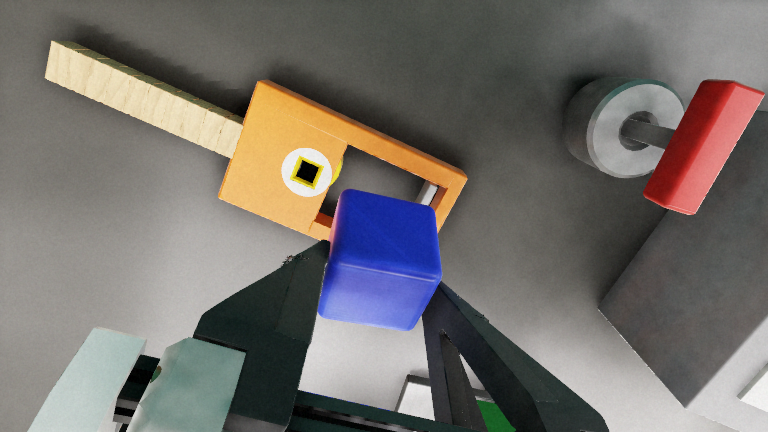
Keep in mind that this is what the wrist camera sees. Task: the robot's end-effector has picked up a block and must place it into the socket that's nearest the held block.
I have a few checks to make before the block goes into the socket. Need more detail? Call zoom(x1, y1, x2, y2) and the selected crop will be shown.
zoom(260, 100, 510, 350)
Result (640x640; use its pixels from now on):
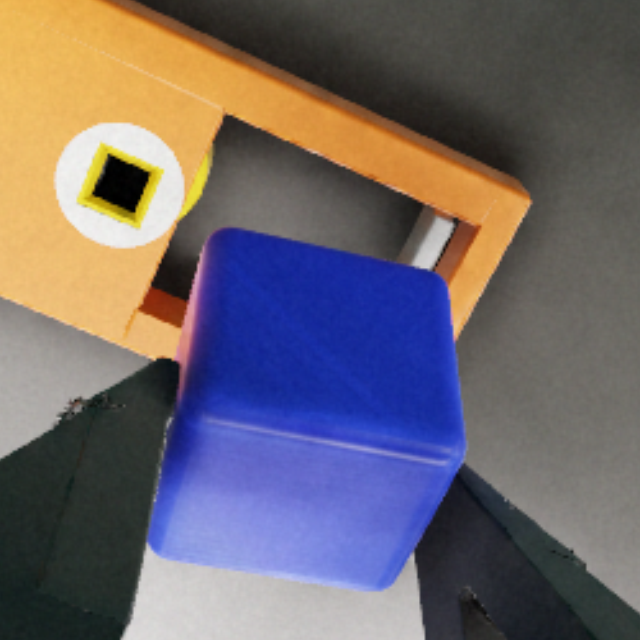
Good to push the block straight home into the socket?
Not yet. Swing the block's back end 22 deg towards the camera, pivoting on its leading end. Twist it 10 deg clockwise, as seen from its back end. Then push it straight in.
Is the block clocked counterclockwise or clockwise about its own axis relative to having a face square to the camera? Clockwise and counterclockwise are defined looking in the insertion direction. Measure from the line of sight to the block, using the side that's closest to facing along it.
Clockwise
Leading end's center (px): [304, 322]
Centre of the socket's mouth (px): [306, 267]
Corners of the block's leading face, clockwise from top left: [215, 216], [447, 266], [379, 412], [174, 373]
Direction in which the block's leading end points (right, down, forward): [0.01, -0.67, 0.74]
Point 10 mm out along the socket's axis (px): [306, 284]
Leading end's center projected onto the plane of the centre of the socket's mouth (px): [305, 265]
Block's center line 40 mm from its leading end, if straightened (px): [303, 428]
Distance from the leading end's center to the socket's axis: 0.5 mm
